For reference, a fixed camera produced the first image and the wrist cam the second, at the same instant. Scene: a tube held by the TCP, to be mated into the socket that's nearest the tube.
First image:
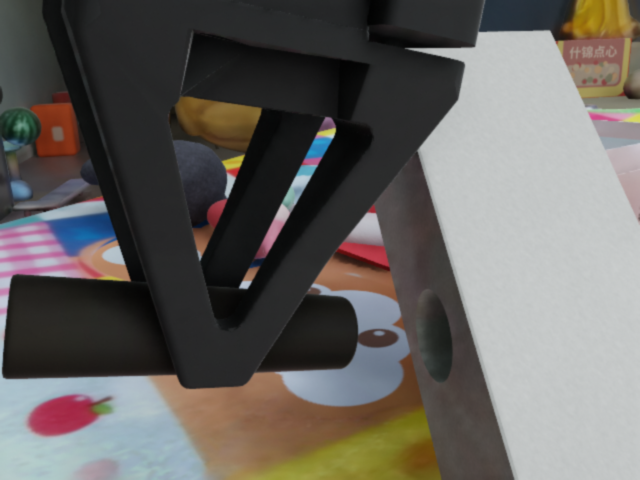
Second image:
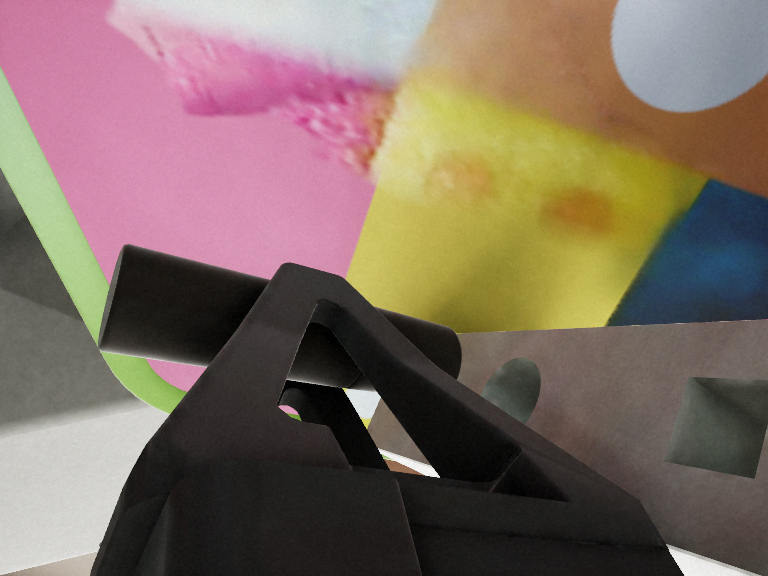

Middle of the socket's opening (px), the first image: [432, 335]
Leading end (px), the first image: [342, 332]
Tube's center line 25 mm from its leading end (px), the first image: [246, 330]
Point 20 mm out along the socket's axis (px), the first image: [357, 345]
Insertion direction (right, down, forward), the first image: [0.98, -0.09, 0.20]
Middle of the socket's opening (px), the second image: [506, 398]
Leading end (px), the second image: [441, 363]
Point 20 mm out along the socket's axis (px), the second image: [447, 364]
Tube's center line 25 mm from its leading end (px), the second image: [348, 344]
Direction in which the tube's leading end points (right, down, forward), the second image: [0.87, 0.22, 0.44]
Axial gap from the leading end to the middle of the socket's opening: 23.6 mm
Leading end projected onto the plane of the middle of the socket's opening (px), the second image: [513, 404]
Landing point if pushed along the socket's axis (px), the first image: [431, 321]
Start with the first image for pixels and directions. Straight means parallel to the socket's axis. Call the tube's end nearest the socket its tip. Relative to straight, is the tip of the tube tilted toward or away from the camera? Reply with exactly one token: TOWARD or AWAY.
AWAY
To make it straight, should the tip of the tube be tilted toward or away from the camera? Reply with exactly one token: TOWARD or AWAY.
TOWARD
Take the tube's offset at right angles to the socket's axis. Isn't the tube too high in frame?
Yes
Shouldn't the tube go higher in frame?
No
